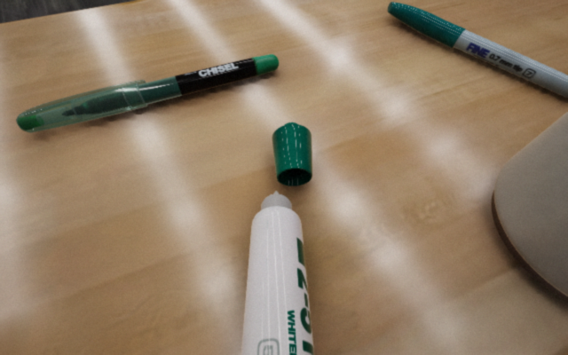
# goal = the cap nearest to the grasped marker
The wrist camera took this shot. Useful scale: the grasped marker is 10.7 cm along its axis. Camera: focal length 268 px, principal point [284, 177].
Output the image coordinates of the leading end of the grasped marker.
[276, 192]
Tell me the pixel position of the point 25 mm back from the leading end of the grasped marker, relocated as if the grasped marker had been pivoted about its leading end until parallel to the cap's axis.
[277, 254]
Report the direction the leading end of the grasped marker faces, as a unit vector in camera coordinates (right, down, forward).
[-0.03, -0.65, 0.76]
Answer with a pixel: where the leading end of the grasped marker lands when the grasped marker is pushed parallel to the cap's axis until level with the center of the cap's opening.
[275, 177]
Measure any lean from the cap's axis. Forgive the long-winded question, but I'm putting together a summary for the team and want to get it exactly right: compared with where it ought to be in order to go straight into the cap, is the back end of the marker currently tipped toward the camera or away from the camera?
Toward
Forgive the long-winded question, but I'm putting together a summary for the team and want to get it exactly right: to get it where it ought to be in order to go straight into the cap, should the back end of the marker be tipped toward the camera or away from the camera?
Away
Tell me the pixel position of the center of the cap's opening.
[294, 177]
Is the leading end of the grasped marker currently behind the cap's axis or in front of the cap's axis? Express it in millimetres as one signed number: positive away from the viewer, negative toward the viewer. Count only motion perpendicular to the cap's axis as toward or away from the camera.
-0.6
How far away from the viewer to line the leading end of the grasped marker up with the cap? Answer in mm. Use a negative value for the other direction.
0.6
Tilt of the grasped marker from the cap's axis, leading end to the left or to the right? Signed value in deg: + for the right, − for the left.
0
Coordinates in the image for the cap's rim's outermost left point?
[278, 178]
